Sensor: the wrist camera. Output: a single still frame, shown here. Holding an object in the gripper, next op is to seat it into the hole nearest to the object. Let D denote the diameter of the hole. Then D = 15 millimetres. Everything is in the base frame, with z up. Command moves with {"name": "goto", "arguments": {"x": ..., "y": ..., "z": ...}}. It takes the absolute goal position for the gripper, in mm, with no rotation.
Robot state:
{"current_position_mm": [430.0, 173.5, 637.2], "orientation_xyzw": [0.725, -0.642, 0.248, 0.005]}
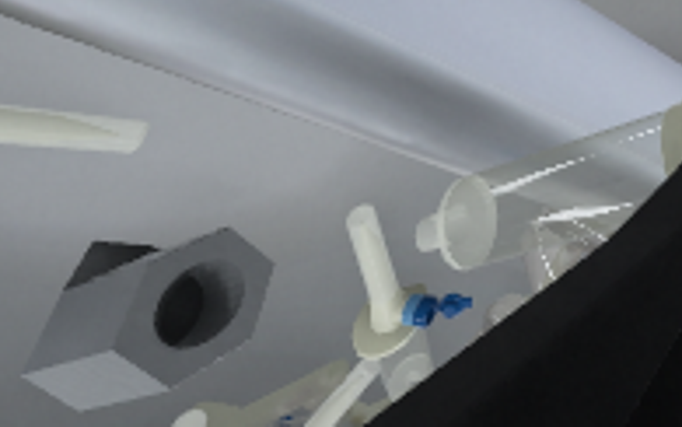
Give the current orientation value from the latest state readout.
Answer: [0.725, -0.642, 0.248, 0.005]
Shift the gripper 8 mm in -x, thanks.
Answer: {"name": "goto", "arguments": {"x": 422.0, "y": 173.5, "z": 637.2}}
